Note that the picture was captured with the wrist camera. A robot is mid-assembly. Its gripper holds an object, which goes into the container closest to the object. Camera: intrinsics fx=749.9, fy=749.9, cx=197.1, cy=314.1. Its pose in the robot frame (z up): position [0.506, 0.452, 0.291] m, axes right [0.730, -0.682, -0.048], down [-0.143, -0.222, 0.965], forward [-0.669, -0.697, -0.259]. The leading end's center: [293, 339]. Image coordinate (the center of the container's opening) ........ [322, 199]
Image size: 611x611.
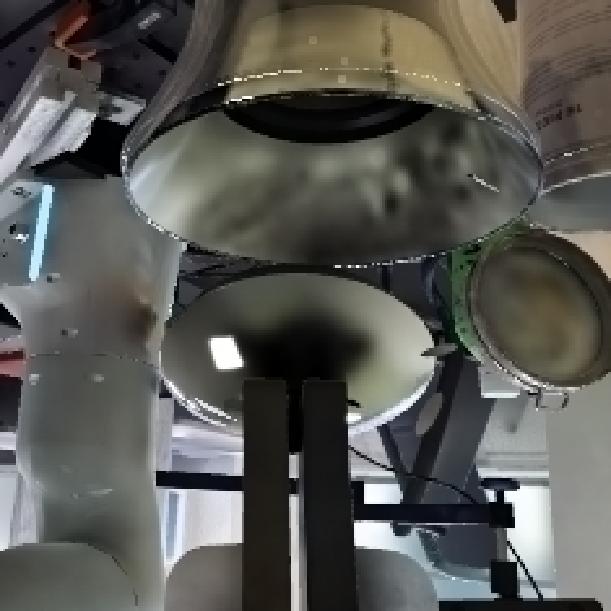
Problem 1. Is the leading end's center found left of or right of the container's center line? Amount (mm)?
5.4 mm left
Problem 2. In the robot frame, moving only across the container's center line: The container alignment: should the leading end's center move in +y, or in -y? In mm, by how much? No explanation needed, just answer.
3.9 mm -y
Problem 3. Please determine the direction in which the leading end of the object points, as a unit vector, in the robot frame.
[-0.27, -0.34, -0.90]
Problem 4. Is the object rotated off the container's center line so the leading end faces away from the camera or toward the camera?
away
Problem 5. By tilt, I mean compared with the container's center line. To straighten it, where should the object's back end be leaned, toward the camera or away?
It should be leaned away from the camera.
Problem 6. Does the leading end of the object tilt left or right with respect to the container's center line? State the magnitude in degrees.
1° left
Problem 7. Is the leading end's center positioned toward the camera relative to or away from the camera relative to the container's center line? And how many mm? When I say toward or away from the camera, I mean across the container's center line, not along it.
0.9 mm toward
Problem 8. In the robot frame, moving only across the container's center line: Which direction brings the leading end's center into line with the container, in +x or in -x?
+x
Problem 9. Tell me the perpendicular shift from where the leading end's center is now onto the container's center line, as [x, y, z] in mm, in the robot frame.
[3.8, -3.9, 0.0]
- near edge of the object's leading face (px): [290, 257]
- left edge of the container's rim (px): [133, 201]
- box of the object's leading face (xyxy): [179, 257, 411, 404]
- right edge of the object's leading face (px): [410, 338]
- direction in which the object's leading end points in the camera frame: [0.08, -0.75, 0.65]
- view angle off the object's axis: 51°
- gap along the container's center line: 29.6 mm
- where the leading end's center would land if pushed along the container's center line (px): [295, 197]
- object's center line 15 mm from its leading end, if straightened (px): [292, 416]
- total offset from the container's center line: 5.4 mm
